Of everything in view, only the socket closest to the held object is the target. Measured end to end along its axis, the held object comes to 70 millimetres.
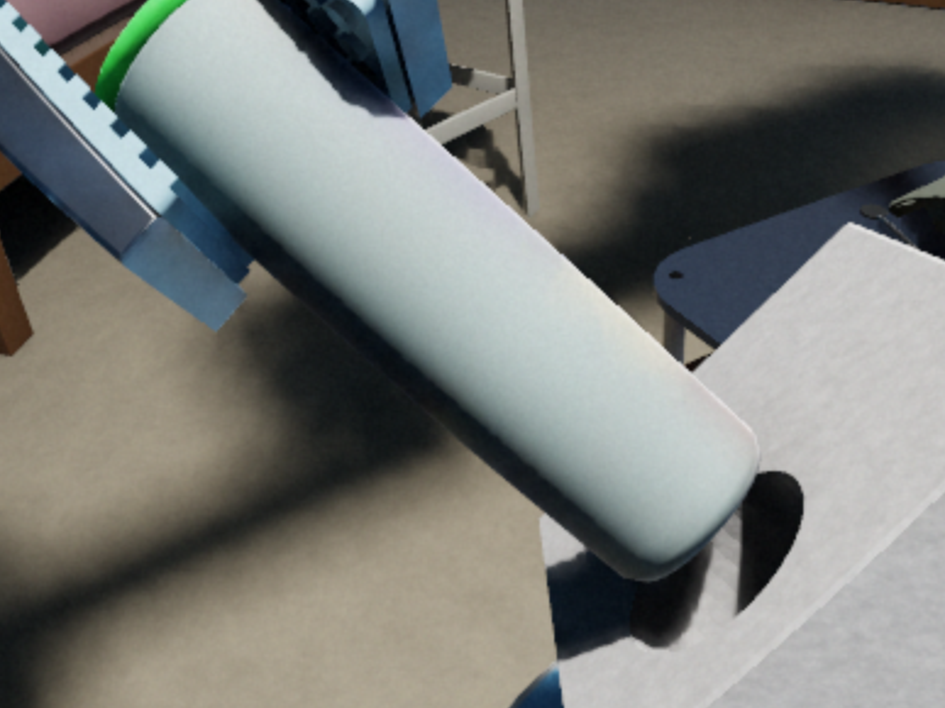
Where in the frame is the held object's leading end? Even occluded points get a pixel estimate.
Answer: (698, 513)
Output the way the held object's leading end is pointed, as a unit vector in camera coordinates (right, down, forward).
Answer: [0.72, 0.67, 0.18]
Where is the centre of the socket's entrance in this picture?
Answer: (713, 559)
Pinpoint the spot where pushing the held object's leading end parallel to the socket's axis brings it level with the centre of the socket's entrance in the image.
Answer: (723, 535)
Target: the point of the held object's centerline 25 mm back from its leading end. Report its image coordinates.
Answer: (505, 343)
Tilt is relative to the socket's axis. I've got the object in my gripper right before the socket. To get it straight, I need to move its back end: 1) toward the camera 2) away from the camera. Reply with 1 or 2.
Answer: 1
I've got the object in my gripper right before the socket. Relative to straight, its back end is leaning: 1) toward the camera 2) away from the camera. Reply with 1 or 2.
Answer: 2
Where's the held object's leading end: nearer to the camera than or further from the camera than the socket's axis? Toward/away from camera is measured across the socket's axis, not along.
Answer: further
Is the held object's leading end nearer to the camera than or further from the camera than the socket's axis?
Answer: further
